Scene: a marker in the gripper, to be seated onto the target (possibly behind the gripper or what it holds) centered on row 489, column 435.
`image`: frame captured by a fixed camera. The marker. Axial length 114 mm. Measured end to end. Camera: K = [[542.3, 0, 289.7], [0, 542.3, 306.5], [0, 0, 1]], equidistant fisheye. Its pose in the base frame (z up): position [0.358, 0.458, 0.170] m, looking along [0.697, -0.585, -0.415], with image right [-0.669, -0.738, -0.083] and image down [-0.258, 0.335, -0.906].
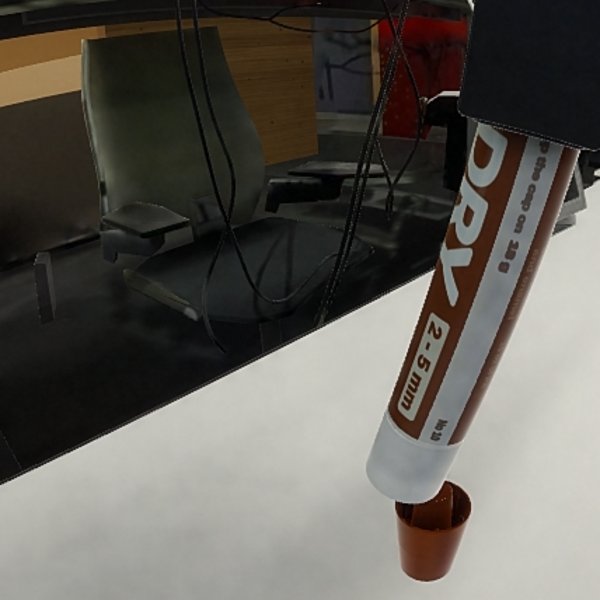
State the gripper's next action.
Swing the marker's top 16 degrees left, pivoting on its leading end. Shift the marker 0.0077 m right and 0.0055 m to the far side. Then slide it straight on.
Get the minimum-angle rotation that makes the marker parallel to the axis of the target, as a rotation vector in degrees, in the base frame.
[-9, 13, 0]
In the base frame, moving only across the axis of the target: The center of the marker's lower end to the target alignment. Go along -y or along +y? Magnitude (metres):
0.0088 m -y
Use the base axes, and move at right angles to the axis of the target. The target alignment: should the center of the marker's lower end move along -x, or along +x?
-x
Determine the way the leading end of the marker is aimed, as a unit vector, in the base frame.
[0.23, 0.15, -0.96]
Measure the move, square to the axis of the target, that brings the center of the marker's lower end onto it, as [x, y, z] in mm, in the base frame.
[-3.4, -8.8, 0.0]
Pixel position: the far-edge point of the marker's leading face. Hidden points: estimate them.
(406, 449)
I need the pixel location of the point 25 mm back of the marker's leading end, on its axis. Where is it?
(441, 386)
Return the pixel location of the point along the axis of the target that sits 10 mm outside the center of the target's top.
(438, 458)
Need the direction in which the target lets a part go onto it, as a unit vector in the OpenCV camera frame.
[0.08, 0.91, 0.41]
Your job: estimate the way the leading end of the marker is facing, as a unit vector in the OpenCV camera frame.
[-0.19, 0.87, 0.47]
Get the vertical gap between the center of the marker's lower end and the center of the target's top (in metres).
0.0092
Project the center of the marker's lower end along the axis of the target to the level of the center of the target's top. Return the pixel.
(401, 503)
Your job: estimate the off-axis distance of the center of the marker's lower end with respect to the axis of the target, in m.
0.0095
